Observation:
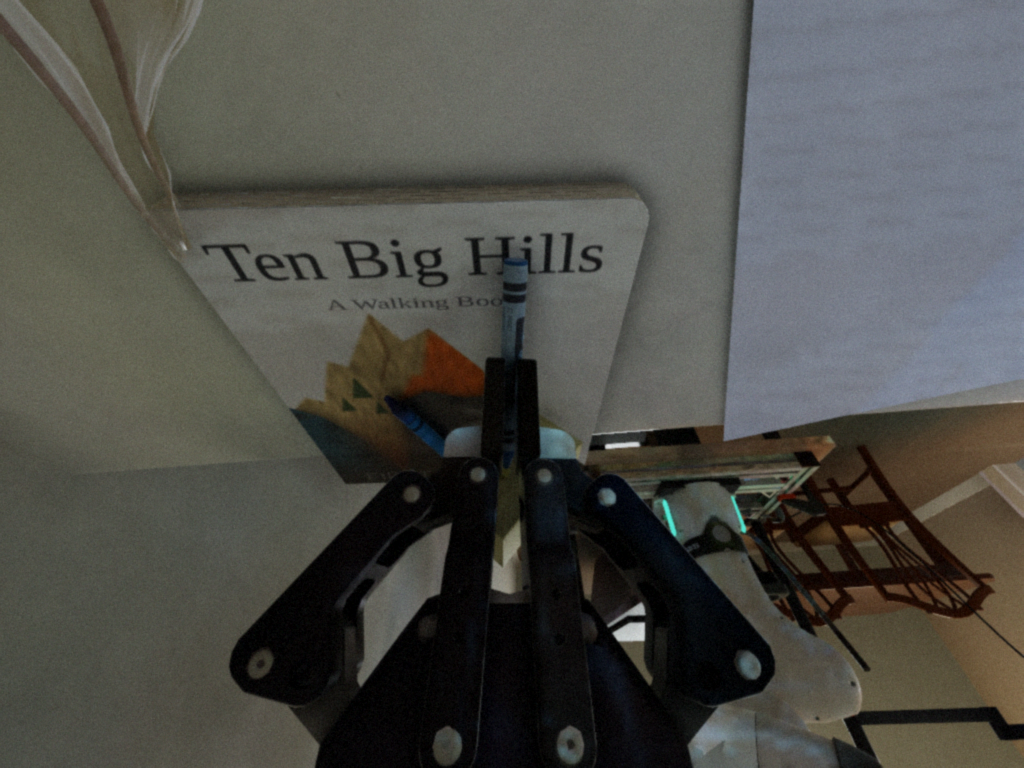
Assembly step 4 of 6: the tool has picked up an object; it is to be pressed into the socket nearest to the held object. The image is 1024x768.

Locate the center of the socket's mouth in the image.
[498, 470]
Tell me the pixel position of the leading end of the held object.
[506, 467]
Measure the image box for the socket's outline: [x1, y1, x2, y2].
[487, 460, 509, 480]
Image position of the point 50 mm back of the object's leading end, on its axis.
[510, 369]
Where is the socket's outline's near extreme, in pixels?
[498, 480]
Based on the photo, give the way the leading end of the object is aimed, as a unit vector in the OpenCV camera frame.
[-0.04, 0.87, 0.49]
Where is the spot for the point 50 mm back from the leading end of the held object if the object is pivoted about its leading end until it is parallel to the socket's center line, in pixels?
[507, 396]
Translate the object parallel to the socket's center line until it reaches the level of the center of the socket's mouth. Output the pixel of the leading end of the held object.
[506, 471]
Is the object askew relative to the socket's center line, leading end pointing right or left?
Left
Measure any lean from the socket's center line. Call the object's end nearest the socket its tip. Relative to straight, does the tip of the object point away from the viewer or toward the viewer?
toward
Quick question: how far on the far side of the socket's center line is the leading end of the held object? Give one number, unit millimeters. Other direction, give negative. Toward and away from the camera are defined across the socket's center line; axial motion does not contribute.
-1
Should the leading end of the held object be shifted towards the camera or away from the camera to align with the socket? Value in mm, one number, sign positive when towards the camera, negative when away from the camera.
-1
